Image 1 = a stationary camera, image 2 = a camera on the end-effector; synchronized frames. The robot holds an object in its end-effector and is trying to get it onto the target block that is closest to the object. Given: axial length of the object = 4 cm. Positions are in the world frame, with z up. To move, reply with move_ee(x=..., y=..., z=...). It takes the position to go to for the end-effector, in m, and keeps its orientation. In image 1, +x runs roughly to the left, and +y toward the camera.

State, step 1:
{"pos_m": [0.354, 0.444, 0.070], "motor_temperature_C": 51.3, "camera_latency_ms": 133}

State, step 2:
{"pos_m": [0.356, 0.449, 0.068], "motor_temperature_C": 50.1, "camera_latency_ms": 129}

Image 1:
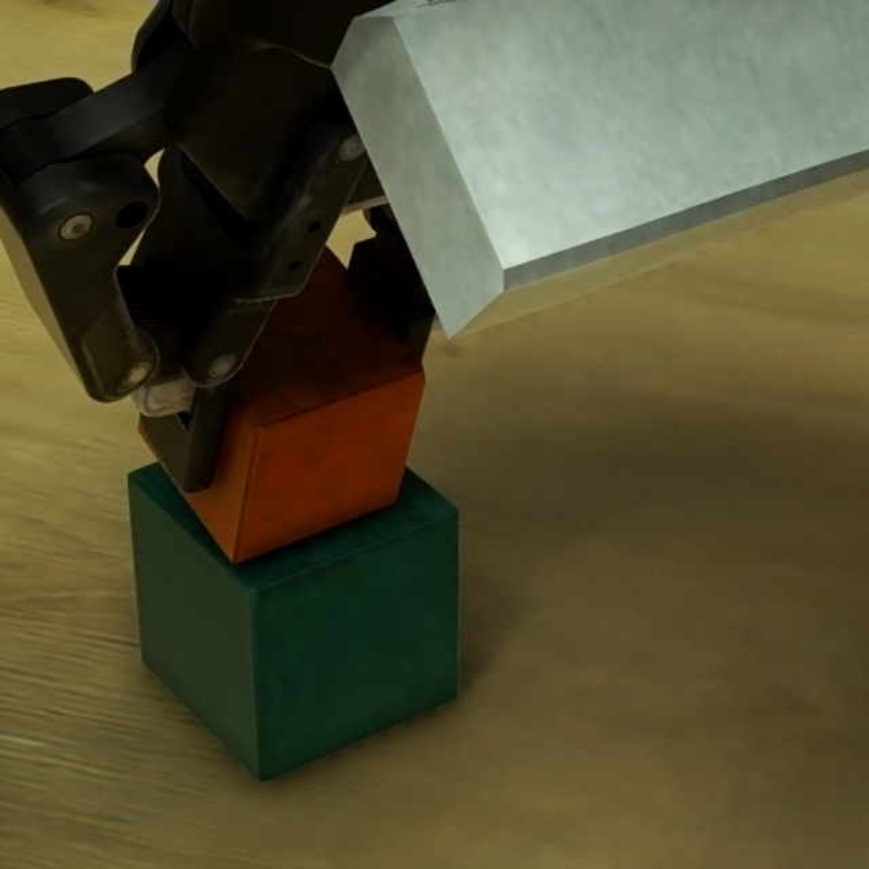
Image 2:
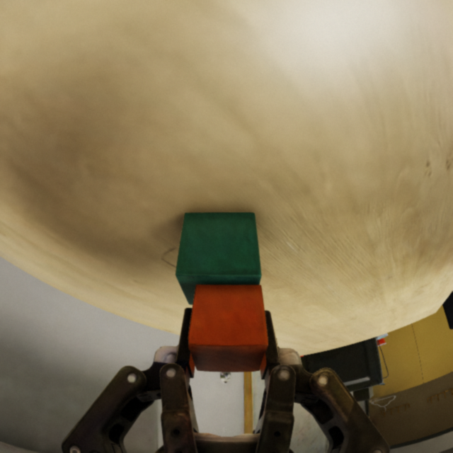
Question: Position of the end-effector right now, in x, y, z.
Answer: [0.356, 0.449, 0.068]
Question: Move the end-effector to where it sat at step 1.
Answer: move_ee(x=0.354, y=0.444, z=0.070)
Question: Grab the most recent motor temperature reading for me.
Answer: 50.1 C
